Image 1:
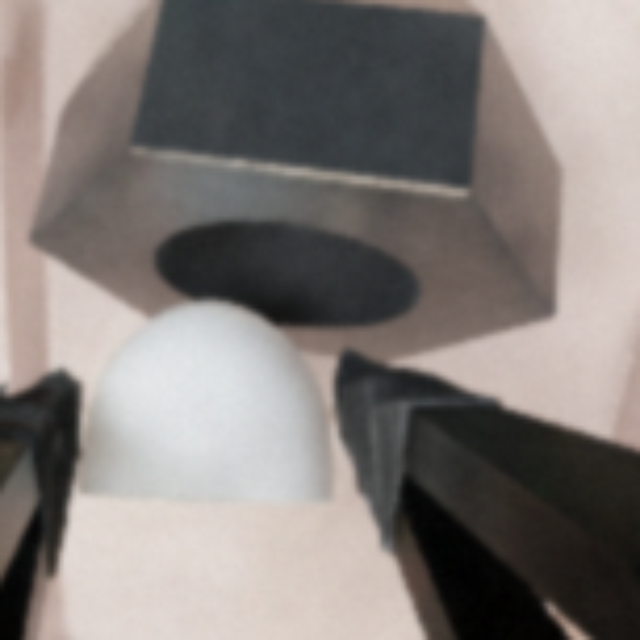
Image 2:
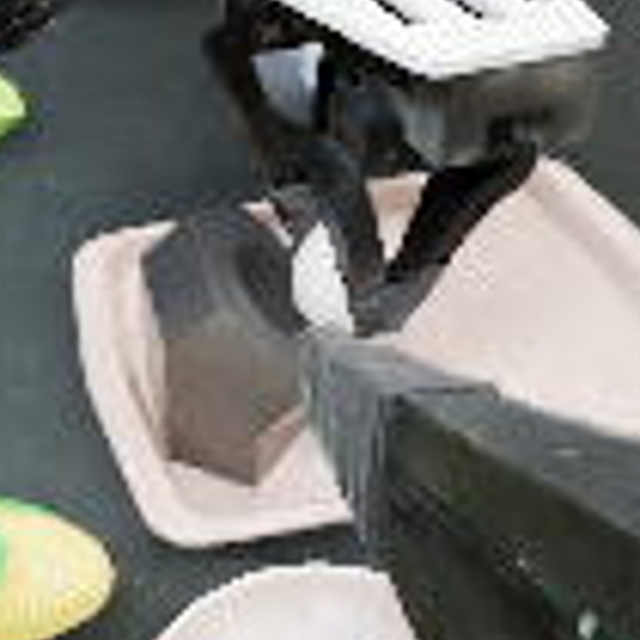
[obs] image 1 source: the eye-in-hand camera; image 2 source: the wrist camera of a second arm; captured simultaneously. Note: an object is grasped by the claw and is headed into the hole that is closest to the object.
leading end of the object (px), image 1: [210, 301]
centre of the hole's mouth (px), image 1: [282, 280]
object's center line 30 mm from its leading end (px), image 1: [204, 497]
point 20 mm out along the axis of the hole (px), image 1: [263, 406]
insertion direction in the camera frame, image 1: [0.18, -0.93, 0.33]
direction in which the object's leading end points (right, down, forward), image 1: [0.03, -0.98, 0.18]
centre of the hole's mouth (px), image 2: [279, 292]
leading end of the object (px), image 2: [303, 313]
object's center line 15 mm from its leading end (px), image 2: [340, 285]
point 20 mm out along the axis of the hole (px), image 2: [324, 256]
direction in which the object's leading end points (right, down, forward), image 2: [-0.71, 0.62, 0.33]
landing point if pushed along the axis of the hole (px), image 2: [294, 320]
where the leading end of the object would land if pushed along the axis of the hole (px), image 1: [214, 277]

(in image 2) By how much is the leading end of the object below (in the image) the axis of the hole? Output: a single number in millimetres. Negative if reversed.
10.1

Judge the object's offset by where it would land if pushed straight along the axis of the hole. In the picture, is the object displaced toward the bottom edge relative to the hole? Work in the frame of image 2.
Yes

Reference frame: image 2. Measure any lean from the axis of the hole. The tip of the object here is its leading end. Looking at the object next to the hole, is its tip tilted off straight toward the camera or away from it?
Its tip is tilted off toward the camera.

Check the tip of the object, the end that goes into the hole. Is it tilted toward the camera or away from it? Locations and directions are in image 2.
Toward the camera

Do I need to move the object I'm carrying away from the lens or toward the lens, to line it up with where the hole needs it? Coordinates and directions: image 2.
I need to move it away from the lens.

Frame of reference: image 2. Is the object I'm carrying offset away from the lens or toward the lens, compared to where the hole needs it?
It's offset toward the lens.

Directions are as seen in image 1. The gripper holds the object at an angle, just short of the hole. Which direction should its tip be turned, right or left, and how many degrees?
Right, 8 degrees

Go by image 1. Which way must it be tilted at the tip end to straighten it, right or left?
right
